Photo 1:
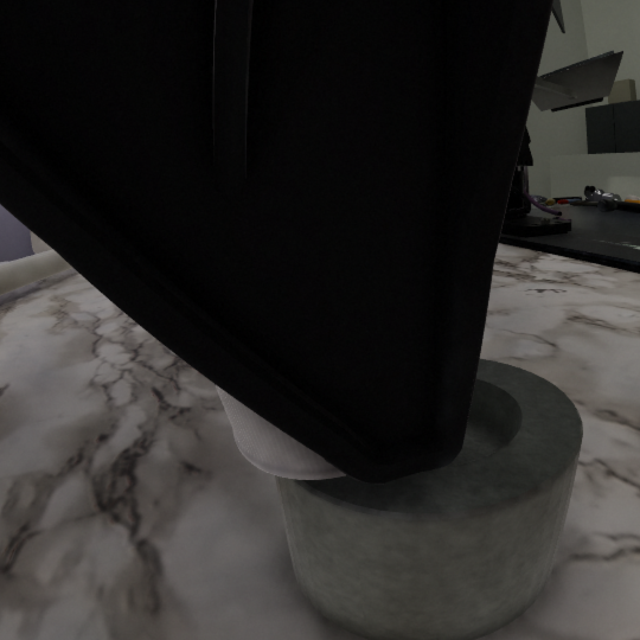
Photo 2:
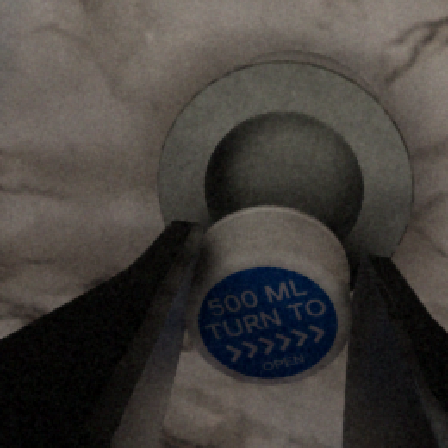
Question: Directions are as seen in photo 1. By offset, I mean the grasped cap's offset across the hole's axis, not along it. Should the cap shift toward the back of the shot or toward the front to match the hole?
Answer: Toward the back
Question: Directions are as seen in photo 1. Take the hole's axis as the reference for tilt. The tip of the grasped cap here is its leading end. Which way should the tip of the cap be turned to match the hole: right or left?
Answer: Left
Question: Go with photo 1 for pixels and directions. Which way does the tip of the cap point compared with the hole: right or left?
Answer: Right
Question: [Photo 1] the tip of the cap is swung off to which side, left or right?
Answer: right
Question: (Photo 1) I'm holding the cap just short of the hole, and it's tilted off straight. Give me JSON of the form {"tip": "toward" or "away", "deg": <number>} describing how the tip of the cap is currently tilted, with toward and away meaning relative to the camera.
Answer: {"tip": "away", "deg": 9}
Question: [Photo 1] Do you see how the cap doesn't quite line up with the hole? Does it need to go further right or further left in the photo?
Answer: It needs to go further right.
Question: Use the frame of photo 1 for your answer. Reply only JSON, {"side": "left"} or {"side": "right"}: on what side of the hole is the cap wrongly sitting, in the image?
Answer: {"side": "left"}
